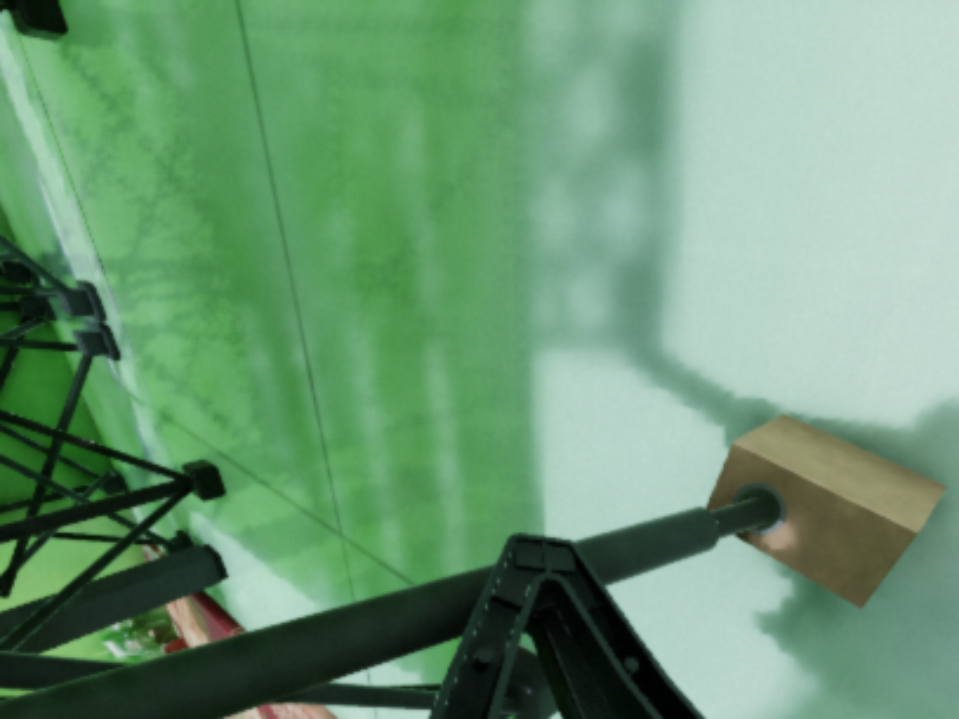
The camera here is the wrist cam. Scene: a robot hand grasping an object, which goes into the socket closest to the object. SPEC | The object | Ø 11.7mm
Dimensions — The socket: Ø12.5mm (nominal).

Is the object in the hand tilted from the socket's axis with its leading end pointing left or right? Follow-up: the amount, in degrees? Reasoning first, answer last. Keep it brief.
Leading end at x=758, y=511
50 mm back along its center line: x=620, y=554
If it were straight, that would be at x=664, y=586
The difference has a component of 52.0 px left
At about 4.07 px/mm, that's 52.0 / 4.07 = 12.8 mm
Its back end leans asin(12.8 / 50) = 15° that way, so its leading end points right
=> 15° right
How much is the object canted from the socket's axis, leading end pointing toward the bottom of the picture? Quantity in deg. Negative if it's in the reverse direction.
3
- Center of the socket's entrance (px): x=758, y=509
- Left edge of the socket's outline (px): x=737, y=503
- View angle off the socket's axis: 30°
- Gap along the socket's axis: 3.3 mm
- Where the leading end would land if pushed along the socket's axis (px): x=763, y=507
